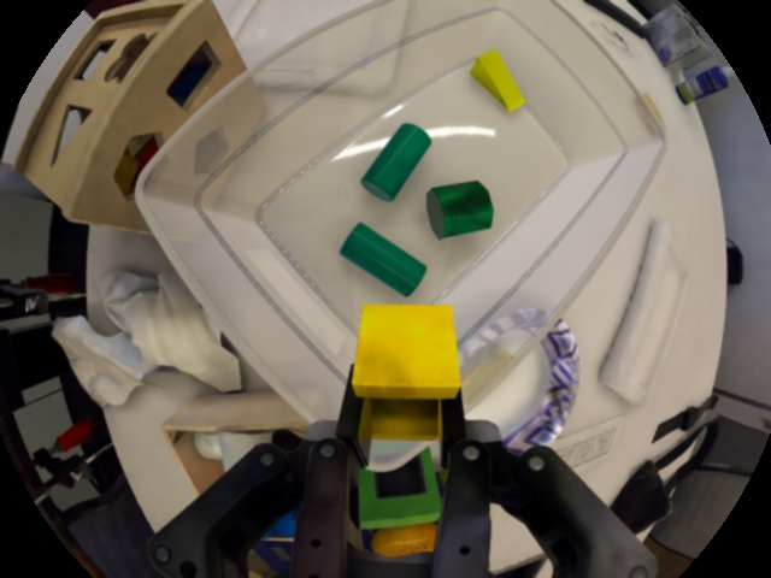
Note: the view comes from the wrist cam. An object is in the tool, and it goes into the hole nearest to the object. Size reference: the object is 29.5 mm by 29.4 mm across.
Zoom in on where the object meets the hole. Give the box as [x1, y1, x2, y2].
[240, 230, 520, 510]
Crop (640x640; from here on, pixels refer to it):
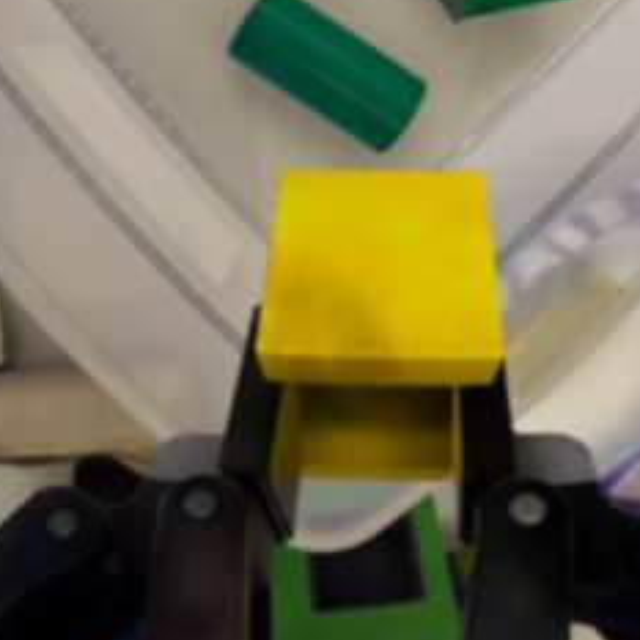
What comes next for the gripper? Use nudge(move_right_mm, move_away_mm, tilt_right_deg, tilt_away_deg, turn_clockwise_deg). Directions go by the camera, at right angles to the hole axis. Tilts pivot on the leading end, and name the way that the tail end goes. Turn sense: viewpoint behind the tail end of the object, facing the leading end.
nudge(-0.3, -4.4, 0, 13, -9)
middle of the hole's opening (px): (363, 557)
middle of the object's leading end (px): (375, 412)
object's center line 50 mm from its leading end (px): (380, 287)
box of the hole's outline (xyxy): [307, 507, 423, 609]
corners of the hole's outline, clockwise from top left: (307, 517), (407, 507), (423, 597), (315, 609)
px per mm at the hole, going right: 3.4
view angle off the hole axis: 20.2 degrees
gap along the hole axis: 7.5 cm
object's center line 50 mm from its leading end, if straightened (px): (386, 229)
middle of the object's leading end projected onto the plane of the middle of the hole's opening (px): (365, 544)
